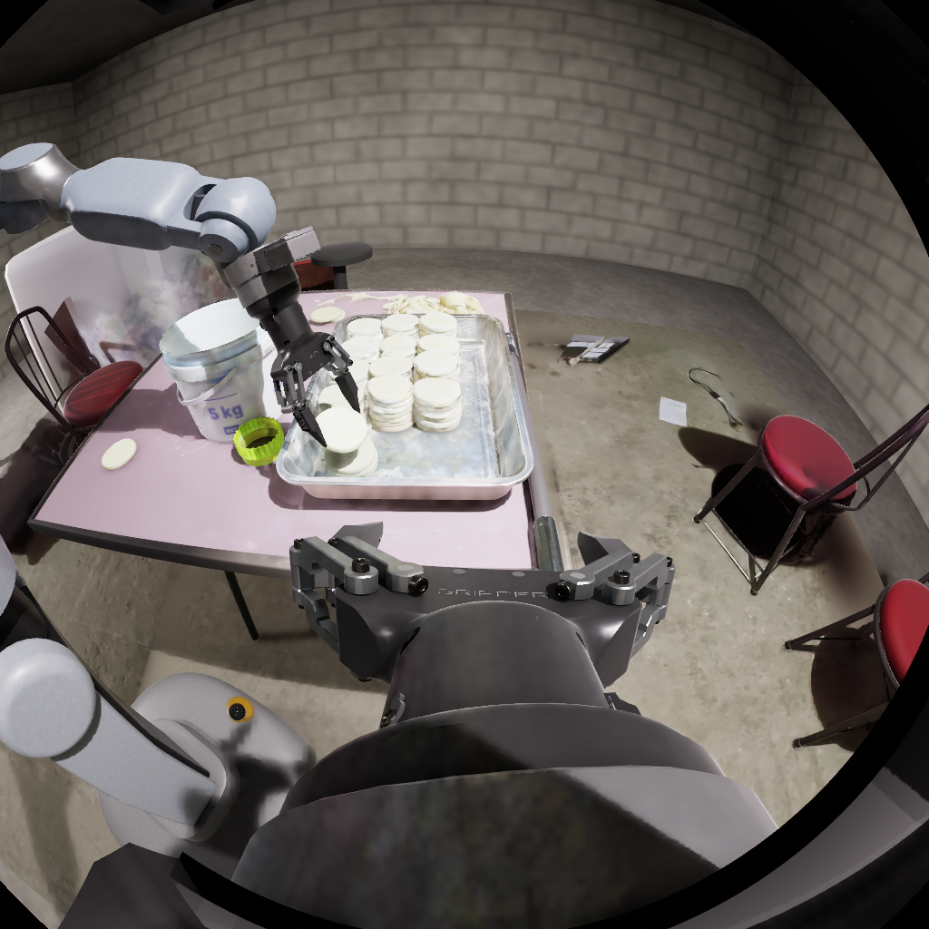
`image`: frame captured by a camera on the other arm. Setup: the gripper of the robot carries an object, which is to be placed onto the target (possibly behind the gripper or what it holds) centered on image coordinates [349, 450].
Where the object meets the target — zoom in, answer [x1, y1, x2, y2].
[300, 400, 410, 510]
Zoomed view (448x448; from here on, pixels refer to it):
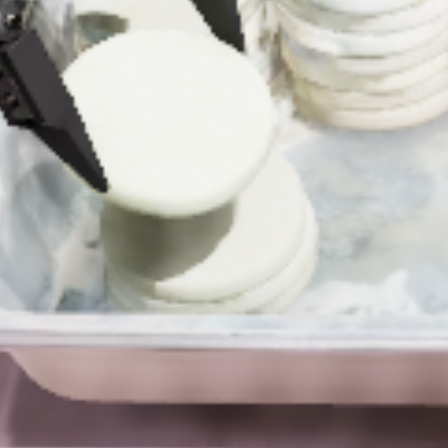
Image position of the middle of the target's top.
[201, 204]
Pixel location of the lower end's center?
[163, 128]
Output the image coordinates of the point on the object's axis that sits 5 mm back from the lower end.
[164, 117]
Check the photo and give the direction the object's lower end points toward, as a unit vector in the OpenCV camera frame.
[-0.23, 0.62, 0.75]
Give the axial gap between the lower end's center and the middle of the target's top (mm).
41.1 mm
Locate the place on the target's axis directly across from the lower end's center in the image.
[183, 111]
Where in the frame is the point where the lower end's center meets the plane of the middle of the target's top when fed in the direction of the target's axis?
[182, 221]
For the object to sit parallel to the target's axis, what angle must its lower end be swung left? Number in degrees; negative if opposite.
-8.8
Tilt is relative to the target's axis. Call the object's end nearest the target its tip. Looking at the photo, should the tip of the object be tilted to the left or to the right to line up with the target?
To the right.
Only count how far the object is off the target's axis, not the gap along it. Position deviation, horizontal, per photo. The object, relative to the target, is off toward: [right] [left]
Left
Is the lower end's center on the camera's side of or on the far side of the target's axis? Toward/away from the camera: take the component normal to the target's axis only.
Camera's side
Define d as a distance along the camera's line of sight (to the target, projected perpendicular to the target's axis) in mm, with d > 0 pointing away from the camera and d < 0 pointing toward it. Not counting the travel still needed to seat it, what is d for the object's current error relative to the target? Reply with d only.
-6.5
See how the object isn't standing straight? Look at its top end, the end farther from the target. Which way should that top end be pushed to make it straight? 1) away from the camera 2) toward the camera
1
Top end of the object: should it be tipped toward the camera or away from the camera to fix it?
away
